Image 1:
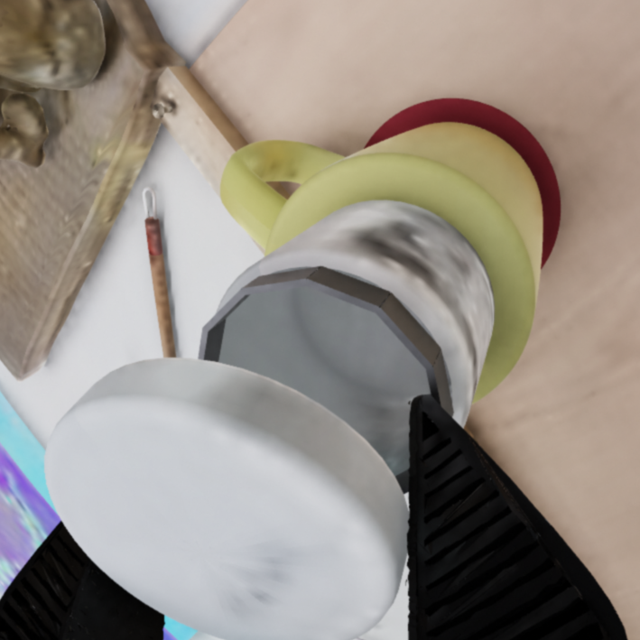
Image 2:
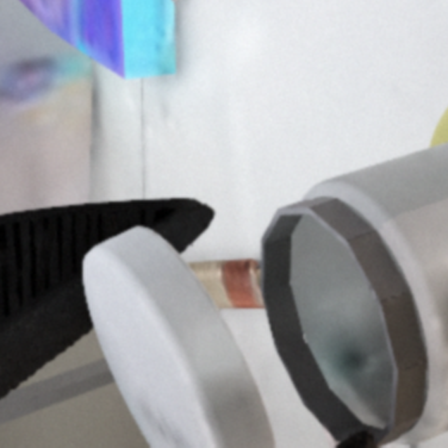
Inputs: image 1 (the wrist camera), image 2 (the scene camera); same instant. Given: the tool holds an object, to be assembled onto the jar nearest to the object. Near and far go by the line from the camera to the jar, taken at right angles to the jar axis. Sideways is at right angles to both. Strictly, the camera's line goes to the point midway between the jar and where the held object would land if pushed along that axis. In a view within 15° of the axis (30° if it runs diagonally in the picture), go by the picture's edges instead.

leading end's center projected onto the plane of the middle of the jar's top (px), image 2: [309, 318]
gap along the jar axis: 26.6 mm
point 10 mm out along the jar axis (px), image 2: [281, 343]
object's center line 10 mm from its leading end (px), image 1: [203, 550]
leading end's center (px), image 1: [228, 506]
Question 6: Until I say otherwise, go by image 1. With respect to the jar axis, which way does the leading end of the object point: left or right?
left
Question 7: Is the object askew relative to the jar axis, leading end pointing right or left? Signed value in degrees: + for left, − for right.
9
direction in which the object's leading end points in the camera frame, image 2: [0.82, -0.38, 0.44]
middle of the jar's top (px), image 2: [323, 327]
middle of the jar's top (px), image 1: [310, 407]
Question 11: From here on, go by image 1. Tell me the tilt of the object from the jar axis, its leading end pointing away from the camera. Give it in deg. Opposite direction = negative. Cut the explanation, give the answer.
0
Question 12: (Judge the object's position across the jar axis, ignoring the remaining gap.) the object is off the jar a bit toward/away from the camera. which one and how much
away, 5.4 mm
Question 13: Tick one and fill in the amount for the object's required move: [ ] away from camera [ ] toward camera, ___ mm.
Toward camera, 5.4 mm
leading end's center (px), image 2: [197, 361]
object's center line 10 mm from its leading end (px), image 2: [153, 385]
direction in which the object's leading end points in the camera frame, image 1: [0.35, -0.36, 0.86]
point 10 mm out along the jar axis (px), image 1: [287, 435]
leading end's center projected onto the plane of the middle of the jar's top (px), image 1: [297, 423]
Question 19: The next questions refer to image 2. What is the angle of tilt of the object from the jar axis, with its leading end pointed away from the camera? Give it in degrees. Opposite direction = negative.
-5
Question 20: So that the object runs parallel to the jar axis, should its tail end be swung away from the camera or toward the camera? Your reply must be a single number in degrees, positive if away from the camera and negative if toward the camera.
-5
